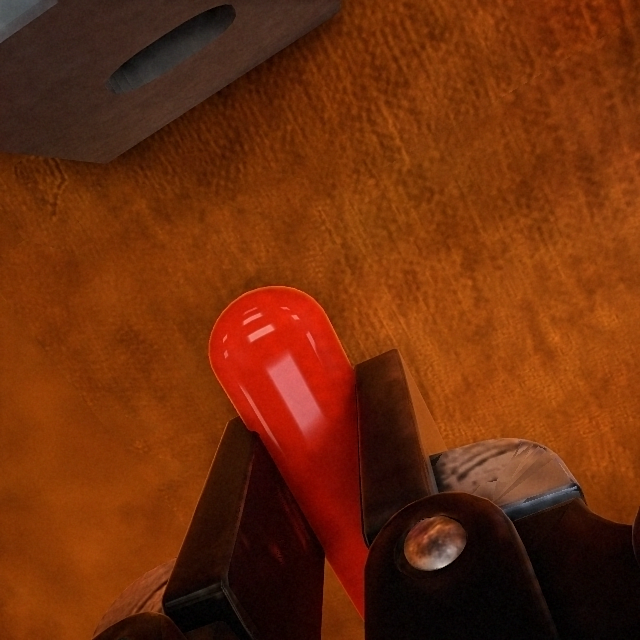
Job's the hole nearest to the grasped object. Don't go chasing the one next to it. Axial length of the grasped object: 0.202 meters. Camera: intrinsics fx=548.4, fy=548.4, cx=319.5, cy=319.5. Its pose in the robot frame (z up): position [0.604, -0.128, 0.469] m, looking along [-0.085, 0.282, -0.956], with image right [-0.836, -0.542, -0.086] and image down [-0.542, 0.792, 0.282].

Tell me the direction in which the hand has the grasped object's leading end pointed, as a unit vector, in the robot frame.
[0.86, -0.50, -0.01]
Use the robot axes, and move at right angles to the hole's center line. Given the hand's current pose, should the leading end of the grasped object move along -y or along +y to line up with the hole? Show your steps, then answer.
Move right ≈ 8.8 mm, along [-0.43, -0.87, -0.25]
Move farther from the camera ≈ -1.7 mm, along [0.11, 0.23, -0.97]
y: 8.8 × -0.87 + -1.7 × 0.23 = -8.0 mm
Answer: -y
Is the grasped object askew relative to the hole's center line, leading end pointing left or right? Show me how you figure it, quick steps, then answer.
Leading end at (244, 294)
30 mm back along its center line: (338, 468)
If it were straight, that would be at (351, 461)
The difference has a component of 14.1 px left
At about 6.61 px/mm, that's 14.1 / 6.61 = 2.1 mm
Its back end leans asin(2.1 / 30) = 4° that way, so its leading end points right
Answer: Right
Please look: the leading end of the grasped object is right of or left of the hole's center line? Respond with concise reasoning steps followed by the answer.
Leading end at (244, 294), hole at (171, 51)
Gap along the axis ≈ 31.2 mm
Pushed straight in, it lands at (114, 90)
Its miss has a component of 69.0 px left
Scale that way ≈ 7.83 px/mm
Offset = 69.0 / 7.83 = 8.8 mm
Answer: Left
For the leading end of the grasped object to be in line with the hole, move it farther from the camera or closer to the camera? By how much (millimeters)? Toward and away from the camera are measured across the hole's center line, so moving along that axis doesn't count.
Closer, 1.7 mm
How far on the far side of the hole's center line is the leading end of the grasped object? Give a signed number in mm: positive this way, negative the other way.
+1.7
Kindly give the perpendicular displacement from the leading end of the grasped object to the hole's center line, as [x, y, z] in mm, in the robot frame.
[-4.0, -8.0, -0.6]
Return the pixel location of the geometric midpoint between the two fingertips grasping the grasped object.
(333, 441)
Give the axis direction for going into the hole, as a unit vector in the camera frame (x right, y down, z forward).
[-0.51, -0.84, -0.20]
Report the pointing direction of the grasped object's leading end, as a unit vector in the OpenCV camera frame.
[-0.45, -0.87, -0.21]
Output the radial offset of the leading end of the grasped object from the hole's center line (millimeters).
9.0 mm
